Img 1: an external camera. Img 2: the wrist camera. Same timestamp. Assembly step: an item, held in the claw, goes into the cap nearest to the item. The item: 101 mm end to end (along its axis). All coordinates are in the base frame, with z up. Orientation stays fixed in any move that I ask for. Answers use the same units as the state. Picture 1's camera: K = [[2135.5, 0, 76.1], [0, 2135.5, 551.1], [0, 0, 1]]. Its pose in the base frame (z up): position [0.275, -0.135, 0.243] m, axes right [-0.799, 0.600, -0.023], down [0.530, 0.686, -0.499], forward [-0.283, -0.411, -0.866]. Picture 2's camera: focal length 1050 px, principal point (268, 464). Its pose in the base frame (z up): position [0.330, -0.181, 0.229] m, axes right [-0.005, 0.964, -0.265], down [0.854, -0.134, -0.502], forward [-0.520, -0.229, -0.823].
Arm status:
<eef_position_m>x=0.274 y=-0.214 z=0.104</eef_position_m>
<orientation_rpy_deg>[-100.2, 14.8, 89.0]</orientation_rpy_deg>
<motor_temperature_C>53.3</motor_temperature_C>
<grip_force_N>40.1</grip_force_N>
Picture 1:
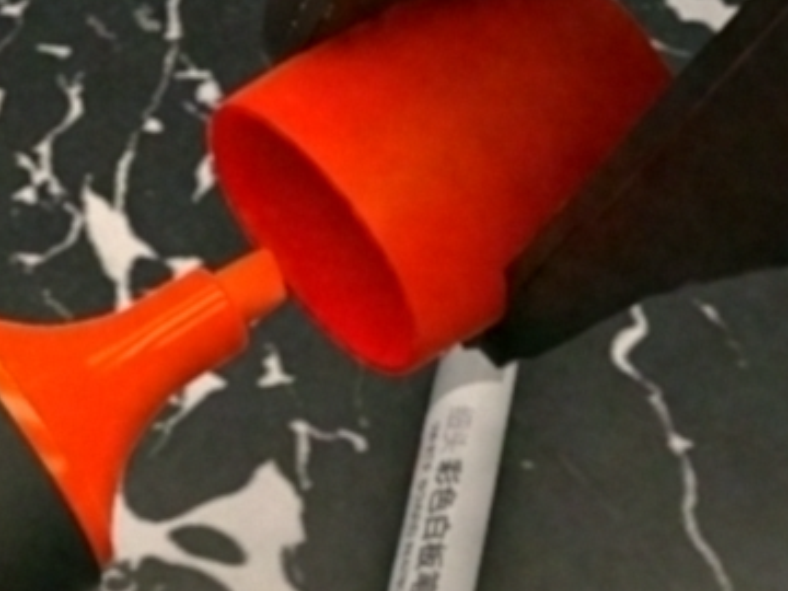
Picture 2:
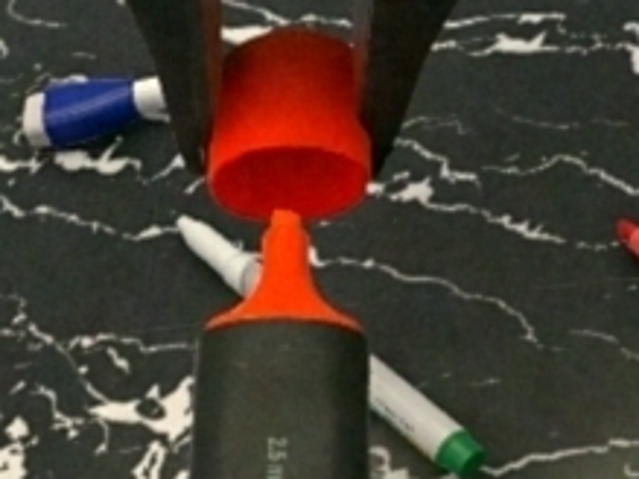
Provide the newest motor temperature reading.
53.3 C

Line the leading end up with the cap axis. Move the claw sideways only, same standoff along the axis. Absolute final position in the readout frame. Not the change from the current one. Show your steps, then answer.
Now at x=0.274 y=-0.214 z=0.104
Move by x=0.000 y=0.002 z=0.004
x: 0.274 + 0.000 = 0.274
y: -0.214 + 0.002 = -0.212
z: 0.104 + 0.004 = 0.108
So: x=0.274 y=-0.212 z=0.108
